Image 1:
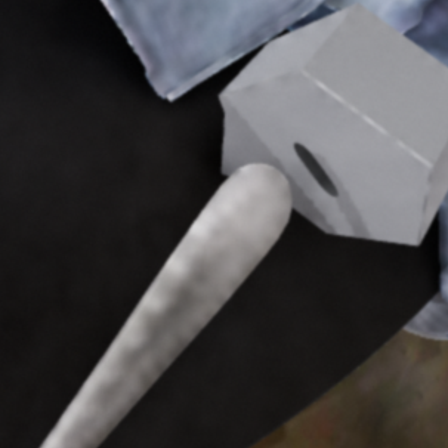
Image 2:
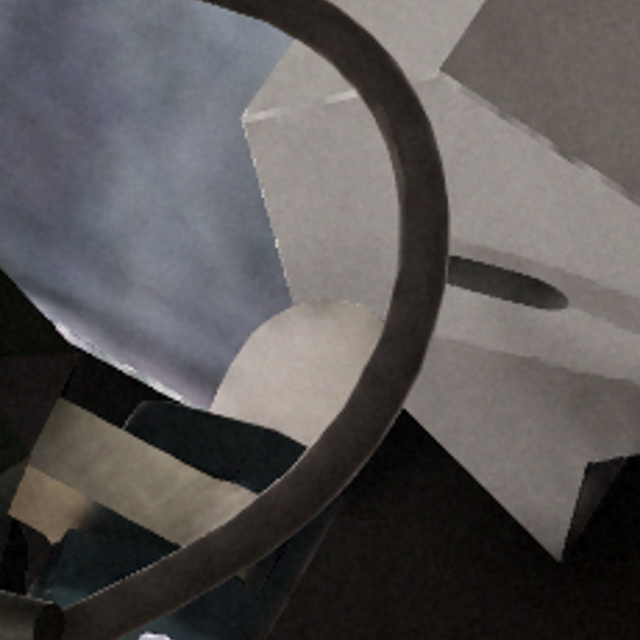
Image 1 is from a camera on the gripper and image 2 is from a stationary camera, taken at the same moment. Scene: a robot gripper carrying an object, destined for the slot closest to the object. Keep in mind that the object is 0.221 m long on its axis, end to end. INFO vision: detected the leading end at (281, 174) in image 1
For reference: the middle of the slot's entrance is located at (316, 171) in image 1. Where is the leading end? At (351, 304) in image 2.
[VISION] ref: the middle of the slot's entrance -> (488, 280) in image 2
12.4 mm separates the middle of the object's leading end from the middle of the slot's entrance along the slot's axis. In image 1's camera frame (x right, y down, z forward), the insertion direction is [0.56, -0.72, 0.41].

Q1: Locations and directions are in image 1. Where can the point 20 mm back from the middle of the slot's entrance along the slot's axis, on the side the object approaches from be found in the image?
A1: (278, 224)
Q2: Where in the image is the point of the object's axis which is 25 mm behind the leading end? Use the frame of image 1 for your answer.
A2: (219, 253)
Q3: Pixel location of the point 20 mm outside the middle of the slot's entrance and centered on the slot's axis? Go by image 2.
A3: (411, 398)
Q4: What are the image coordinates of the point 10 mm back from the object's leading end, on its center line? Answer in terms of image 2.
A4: (317, 371)
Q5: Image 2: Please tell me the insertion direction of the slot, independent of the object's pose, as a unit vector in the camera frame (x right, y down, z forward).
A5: [0.48, -0.71, 0.51]
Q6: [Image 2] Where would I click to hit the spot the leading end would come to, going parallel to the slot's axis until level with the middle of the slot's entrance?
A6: (399, 232)
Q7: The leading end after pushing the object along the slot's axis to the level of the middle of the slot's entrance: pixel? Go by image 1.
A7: (306, 140)
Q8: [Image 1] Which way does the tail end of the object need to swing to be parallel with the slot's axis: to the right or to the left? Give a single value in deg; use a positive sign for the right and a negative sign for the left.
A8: 0.7
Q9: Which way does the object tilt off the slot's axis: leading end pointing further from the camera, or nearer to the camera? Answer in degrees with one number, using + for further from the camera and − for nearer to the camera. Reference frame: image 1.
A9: -7.0
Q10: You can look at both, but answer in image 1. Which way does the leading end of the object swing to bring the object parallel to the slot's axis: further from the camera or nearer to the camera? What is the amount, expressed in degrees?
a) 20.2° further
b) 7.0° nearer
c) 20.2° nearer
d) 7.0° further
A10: d
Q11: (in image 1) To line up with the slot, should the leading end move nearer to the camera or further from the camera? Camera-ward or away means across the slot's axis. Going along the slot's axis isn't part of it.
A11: Further
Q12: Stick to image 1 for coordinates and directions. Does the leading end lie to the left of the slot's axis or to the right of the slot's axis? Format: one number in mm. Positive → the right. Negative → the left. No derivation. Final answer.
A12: -7.1
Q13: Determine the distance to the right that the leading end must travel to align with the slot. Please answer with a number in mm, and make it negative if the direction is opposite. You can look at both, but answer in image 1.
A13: 7.1
